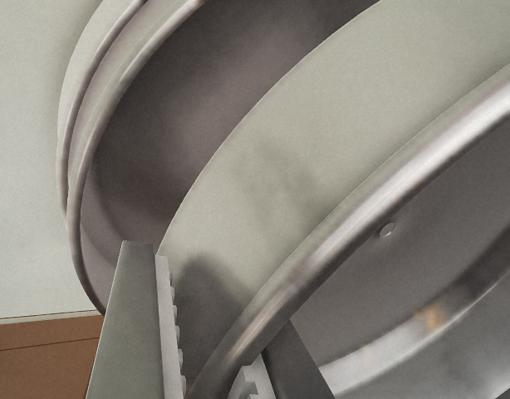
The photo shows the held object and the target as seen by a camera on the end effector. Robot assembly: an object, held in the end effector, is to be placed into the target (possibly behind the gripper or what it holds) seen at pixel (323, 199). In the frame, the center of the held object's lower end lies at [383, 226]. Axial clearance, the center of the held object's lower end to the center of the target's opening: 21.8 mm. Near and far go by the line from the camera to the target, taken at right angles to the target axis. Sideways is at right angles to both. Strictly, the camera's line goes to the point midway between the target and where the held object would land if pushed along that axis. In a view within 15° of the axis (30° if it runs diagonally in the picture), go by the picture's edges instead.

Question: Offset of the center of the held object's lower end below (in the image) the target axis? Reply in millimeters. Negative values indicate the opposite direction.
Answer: -7.1

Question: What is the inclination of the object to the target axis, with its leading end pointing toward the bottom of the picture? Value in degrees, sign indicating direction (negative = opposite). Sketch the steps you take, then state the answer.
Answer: Leading end at [383, 226]
30 mm back along its center line: [463, 305]
If it were straight, that would be at [464, 302]
The difference has a component of 2.7 px toward the bottom of the picture
At about 4.19 px/mm, that's 2.7 / 4.19 = 0.6 mm
Its tail end leans asin(0.6 / 30) = 1° that way, so its leading end points toward the top of the picture
=> -1

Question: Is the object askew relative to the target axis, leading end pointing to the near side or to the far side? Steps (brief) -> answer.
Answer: Leading end at [383, 226]
30 mm back along its center line: [463, 305]
If it were straight, that would be at [464, 302]
The difference has a component of 1.4 px to the far side
At about 1.38 px/mm, that's 1.4 / 1.38 = 1.0 mm
Its tail end leans asin(1.0 / 30) = 2° that way, so its leading end points to the near side
=> Near side

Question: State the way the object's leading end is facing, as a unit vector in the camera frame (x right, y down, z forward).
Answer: [-0.43, -0.60, 0.67]

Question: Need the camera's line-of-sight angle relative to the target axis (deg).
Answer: 52 degrees

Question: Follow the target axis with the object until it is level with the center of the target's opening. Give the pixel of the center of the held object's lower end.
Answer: [339, 185]
